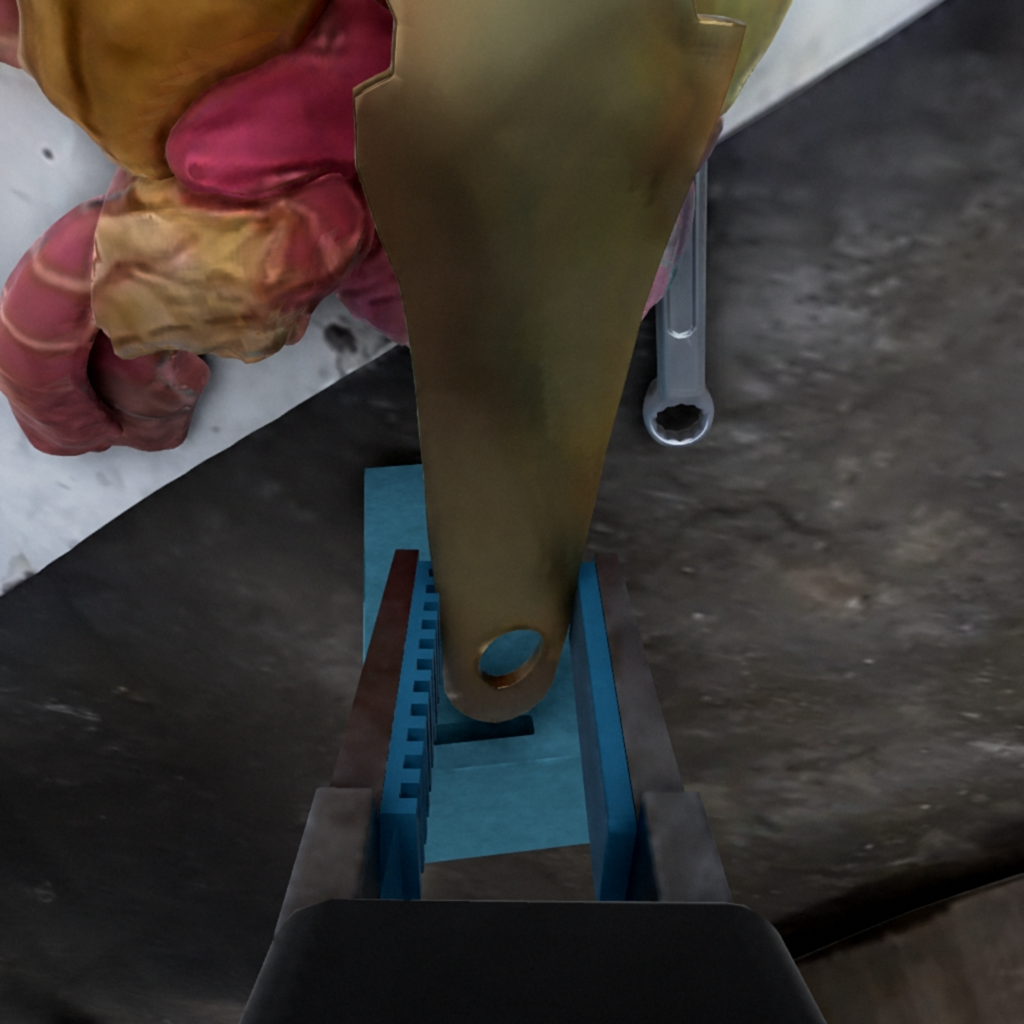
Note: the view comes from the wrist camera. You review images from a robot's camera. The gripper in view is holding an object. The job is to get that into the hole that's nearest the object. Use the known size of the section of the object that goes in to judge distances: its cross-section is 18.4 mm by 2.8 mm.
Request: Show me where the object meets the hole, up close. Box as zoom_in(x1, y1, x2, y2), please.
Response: zoom_in(280, 470, 710, 900)
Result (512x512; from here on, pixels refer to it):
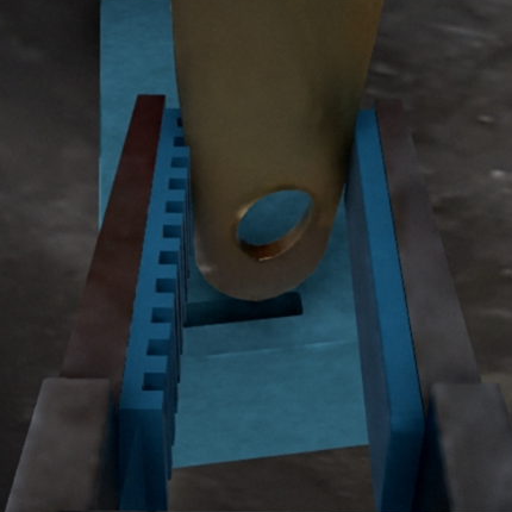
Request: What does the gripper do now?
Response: Shift the object 3 mm left and 3 mm away from the camera. Then push it straight in.
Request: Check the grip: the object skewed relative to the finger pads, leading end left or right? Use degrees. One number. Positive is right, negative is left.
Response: -0.5
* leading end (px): (258, 293)
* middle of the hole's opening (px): (237, 309)
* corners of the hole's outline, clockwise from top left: (171, 304), (299, 291), (303, 314), (173, 329)
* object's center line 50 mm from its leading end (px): (269, 37)
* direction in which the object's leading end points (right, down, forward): [-0.04, 0.74, 0.67]
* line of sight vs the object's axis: 34.4 degrees
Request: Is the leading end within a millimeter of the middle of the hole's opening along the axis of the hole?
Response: no
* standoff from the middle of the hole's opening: 8 mm
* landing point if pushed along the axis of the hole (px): (258, 323)
